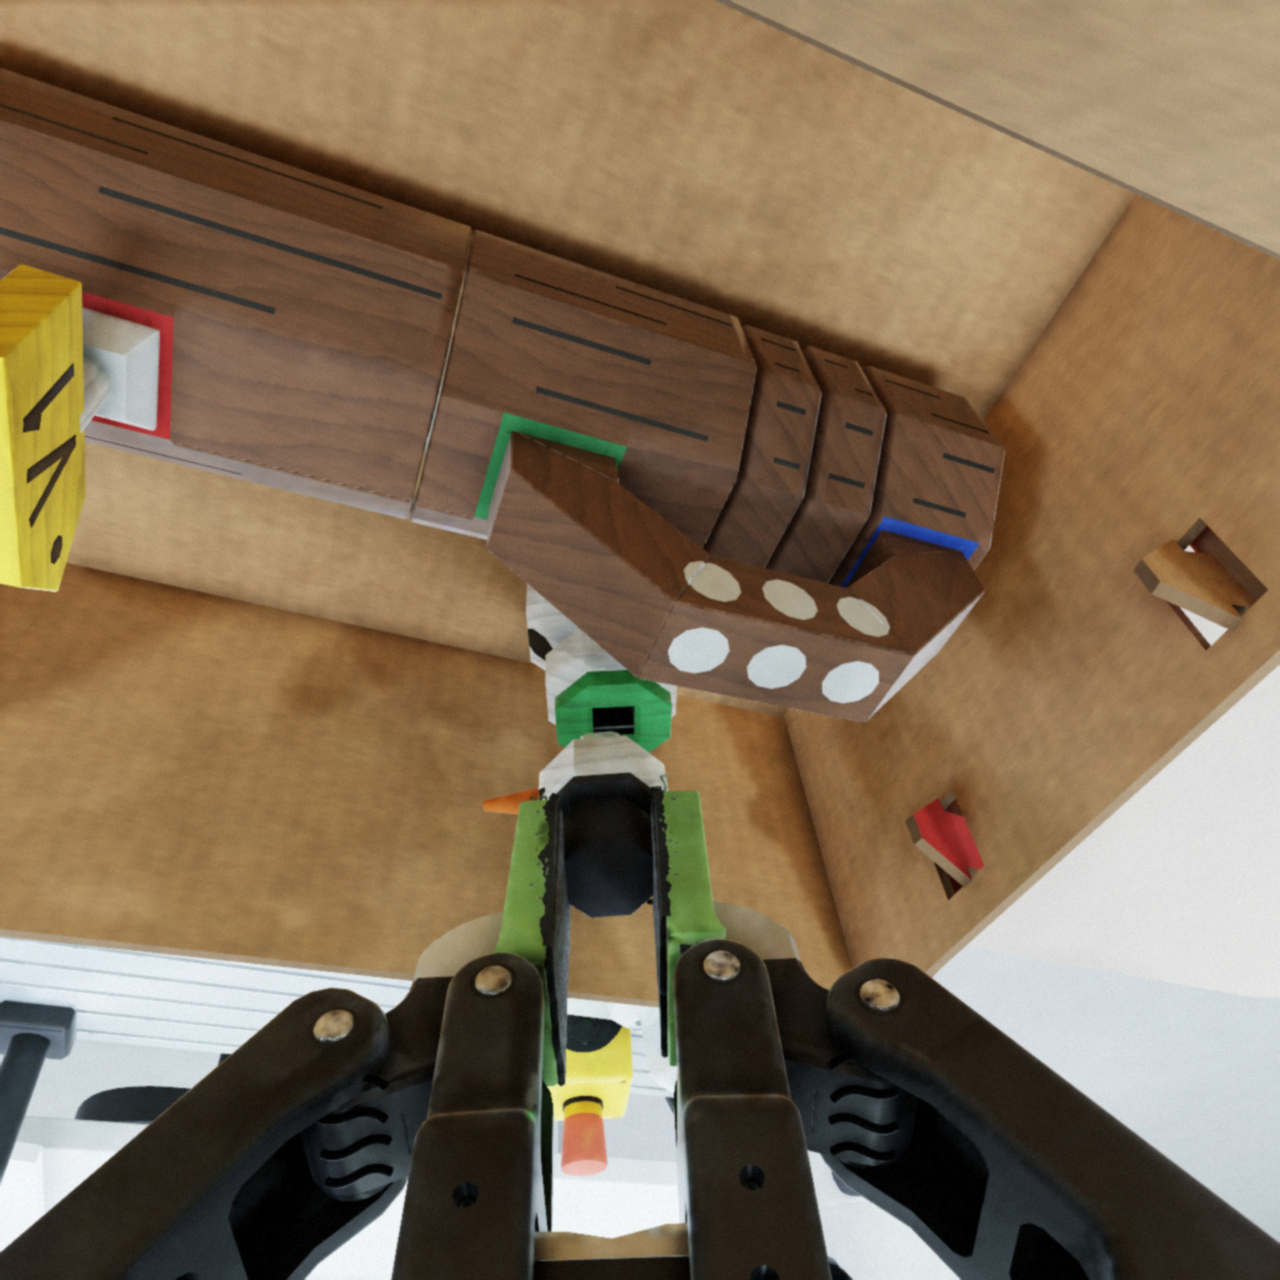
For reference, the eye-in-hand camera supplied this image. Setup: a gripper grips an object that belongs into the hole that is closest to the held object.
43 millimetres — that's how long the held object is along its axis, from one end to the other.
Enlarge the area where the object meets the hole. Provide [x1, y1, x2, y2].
[450, 660, 690, 900]
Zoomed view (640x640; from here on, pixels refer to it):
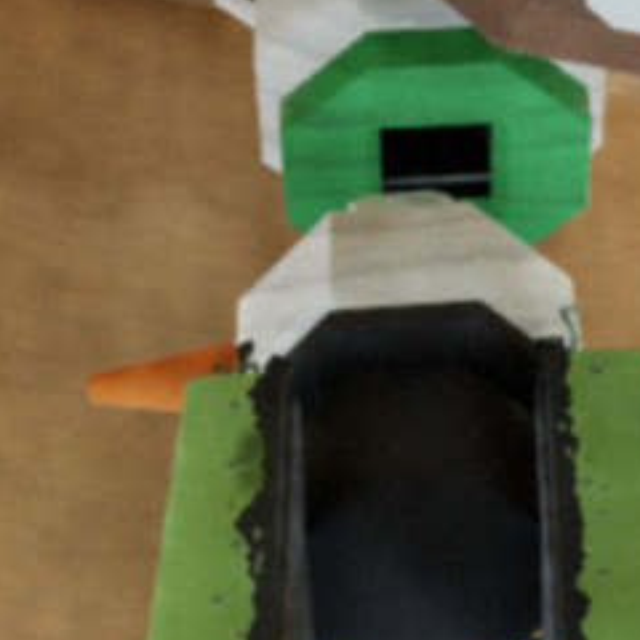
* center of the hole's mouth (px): [437, 174]
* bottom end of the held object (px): [401, 220]
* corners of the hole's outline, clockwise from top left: [372, 133], [500, 127], [500, 214], [375, 220]
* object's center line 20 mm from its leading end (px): [410, 370]
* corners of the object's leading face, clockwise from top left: [356, 187], [441, 182], [445, 253], [362, 259]
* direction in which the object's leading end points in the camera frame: [-0.07, -0.44, 0.90]
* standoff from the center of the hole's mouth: 5 mm
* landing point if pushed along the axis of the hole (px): [398, 171]
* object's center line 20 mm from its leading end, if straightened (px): [413, 425]
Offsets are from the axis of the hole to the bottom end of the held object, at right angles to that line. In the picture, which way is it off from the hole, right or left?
left
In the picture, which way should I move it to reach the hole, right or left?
right
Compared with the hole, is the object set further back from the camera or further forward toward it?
Further forward
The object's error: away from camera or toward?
Toward the camera.
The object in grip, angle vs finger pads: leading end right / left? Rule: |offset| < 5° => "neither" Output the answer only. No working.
neither
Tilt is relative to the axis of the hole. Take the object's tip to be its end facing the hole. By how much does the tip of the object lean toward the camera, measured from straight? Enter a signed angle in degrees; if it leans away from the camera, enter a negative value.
-16°
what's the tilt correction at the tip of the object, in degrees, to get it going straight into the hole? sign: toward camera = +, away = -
+16°
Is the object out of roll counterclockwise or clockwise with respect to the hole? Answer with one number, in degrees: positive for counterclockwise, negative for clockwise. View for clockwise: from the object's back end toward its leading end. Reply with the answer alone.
1
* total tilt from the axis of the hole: 16°
